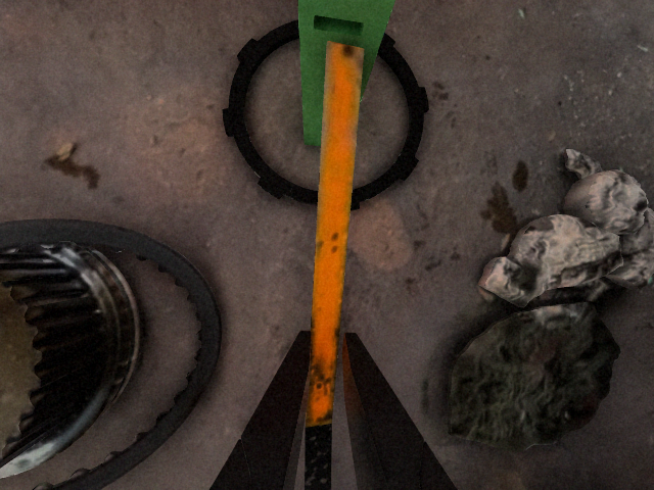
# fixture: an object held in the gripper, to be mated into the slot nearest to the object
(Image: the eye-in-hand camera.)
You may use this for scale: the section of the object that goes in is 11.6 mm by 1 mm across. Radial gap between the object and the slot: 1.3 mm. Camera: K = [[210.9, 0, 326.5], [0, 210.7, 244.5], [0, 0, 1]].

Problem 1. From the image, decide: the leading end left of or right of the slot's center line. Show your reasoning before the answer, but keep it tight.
Leading end at (345, 45), slot at (338, 26)
Gap along the axis ≈ 2.9 mm
Pushed straight in, it lands at (346, 35)
Its miss has a component of 8.7 px right
Scale that way ≈ 3.43 px/mm
Offset = 8.7 / 3.43 = 2.5 mm
Answer: Right
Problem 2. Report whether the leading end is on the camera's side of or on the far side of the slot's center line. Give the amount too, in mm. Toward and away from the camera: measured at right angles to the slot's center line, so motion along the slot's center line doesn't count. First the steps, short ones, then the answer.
Leading end at (345, 45), slot at (338, 26)
Gap along the axis ≈ 2.9 mm
Pushed straight in, it lands at (346, 35)
Its miss has a component of 9.3 px away from the camera
Scale that way ≈ 3.66 px/mm
Offset = 9.3 / 3.66 = 2.5 mm
Answer: Far side, 2.5 mm
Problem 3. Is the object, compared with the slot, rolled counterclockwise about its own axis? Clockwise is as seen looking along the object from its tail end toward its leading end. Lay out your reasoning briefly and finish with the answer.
Across its leading end, its midline runs from (327, 40) to (363, 49)
Matched to the slot, that would run from (326, 42) to (364, 47)
So it's rolled about 7° clockwise
Answer: No
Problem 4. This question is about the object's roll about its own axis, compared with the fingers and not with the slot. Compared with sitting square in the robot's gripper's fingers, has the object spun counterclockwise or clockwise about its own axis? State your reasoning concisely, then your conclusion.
Across its leading end, its midline runs from (327, 40) to (363, 49)
Square in the fingers, that would run from (326, 43) to (364, 46)
So it's rolled about 9° clockwise
Answer: Clockwise
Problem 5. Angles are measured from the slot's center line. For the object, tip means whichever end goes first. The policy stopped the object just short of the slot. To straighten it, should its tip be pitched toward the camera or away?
Its tip should be pitched away from the camera.
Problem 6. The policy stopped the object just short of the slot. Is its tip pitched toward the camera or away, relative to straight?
Its tip is pitched toward the camera.
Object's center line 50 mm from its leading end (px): (334, 214)
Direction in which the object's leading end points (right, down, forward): [0.06, -0.98, -0.18]
